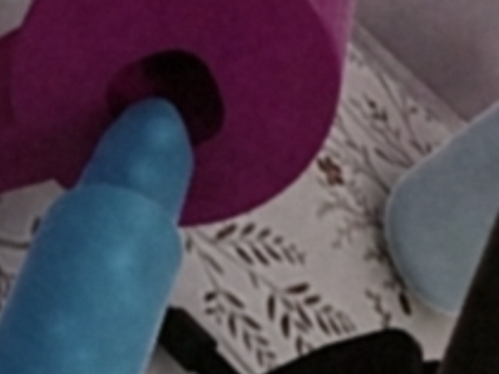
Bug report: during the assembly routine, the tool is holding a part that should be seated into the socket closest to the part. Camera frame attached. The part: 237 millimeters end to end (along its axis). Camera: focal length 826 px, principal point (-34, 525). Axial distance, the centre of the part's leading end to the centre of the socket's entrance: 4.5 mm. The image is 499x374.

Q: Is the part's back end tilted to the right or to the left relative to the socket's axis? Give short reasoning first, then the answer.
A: Leading end at (157, 129)
50 mm back along its center line: (92, 290)
If it were straight, that would be at (110, 291)
The difference has a component of 18.1 px to the left
At about 4.68 px/mm, that's 18.1 / 4.68 = 3.9 mm
Its back end leans asin(3.9 / 50) = 4° that way, so its leading end points to the right
Answer: left
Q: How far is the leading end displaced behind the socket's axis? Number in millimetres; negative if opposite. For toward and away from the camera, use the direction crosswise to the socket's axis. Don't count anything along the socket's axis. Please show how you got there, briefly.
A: Leading end at (157, 129), socket at (164, 106)
Gap along the axis ≈ 4.5 mm
Pushed straight in, it lands at (160, 116)
Its miss has a component of 10.8 px away from the viewer
Scale that way ≈ 3.75 px/mm
Offset = 10.8 / 3.75 = 2.9 mm
Answer: 2.9
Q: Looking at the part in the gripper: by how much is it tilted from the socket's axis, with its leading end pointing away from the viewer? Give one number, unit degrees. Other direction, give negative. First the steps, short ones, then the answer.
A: If it were straight, the part would be seen about 40° from end-on
It's seen about 41° from end-on
Its back end leans 41 - 40 = 1° away from the viewer, so its leading end points toward the viewer
Answer: -1
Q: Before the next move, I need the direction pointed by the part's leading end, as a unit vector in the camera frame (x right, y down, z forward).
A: [0.36, -0.86, 0.35]
